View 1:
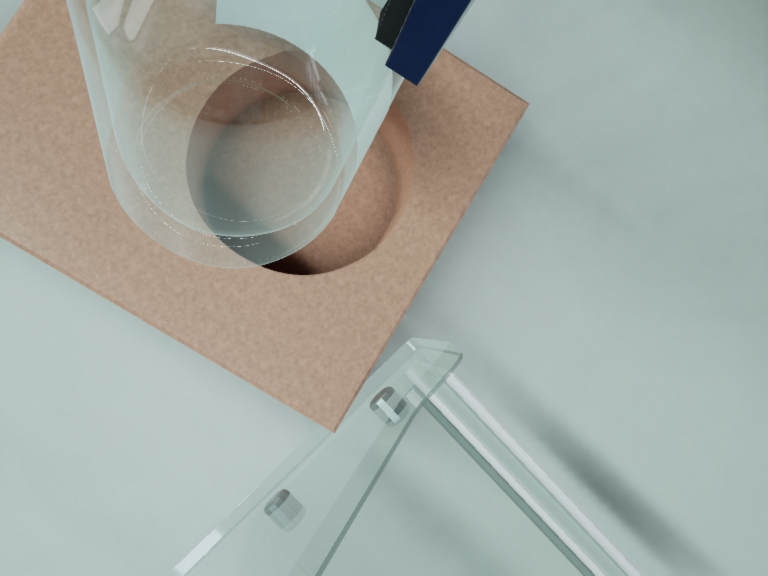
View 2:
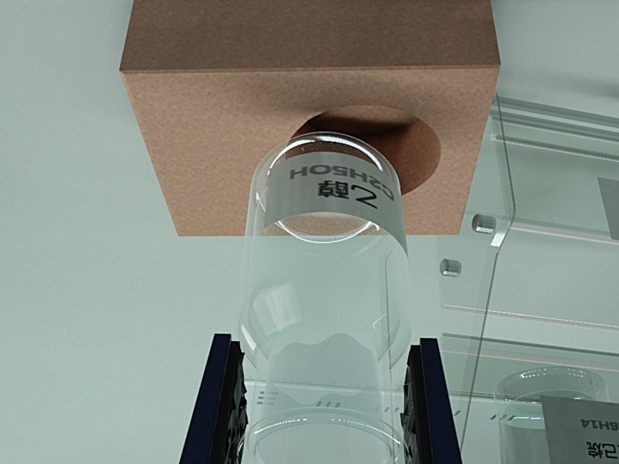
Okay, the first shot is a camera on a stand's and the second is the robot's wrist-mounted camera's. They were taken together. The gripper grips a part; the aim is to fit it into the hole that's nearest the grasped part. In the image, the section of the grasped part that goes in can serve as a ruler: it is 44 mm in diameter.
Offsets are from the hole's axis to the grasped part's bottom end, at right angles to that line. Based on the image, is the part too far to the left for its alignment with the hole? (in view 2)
Yes
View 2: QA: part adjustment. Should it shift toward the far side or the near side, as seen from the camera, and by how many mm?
Near side, 8.0 mm
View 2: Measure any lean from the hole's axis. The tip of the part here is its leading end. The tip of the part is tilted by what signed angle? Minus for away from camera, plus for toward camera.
-15°
